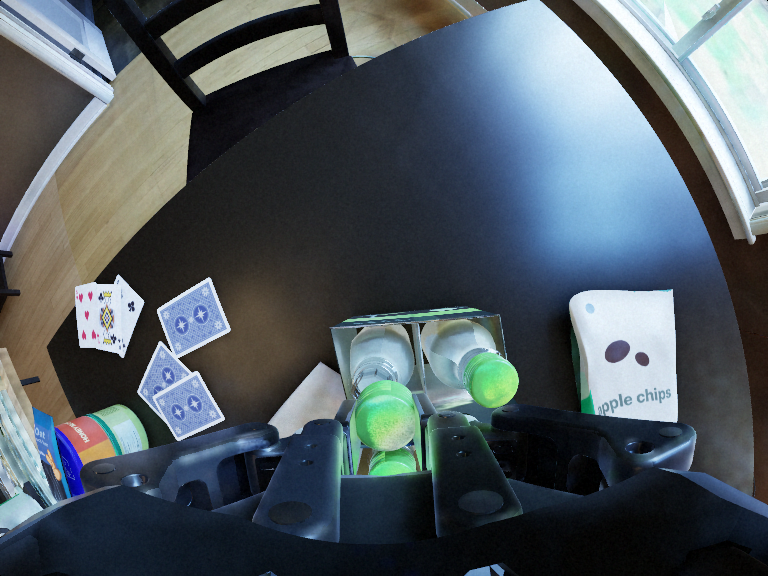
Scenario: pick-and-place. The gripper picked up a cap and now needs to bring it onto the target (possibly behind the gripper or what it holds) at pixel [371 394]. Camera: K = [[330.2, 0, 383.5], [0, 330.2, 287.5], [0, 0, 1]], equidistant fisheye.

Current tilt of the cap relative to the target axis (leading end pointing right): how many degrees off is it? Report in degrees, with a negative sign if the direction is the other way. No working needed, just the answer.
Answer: -1.4
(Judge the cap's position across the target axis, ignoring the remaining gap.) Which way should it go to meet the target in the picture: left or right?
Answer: Left
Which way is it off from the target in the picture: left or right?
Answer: Right
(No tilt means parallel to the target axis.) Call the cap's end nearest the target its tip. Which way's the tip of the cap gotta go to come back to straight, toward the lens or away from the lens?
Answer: Away
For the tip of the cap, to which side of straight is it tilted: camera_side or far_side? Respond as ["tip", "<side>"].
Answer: ["tip", "camera_side"]
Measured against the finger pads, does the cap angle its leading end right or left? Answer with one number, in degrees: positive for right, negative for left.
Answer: +1.9
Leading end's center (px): (386,407)
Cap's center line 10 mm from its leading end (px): (385,416)
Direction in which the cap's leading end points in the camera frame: [0.02, -0.04, 1.00]
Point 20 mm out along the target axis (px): (368,408)
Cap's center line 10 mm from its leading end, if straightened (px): (385,415)
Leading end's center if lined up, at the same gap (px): (369,405)
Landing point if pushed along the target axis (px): (387,396)
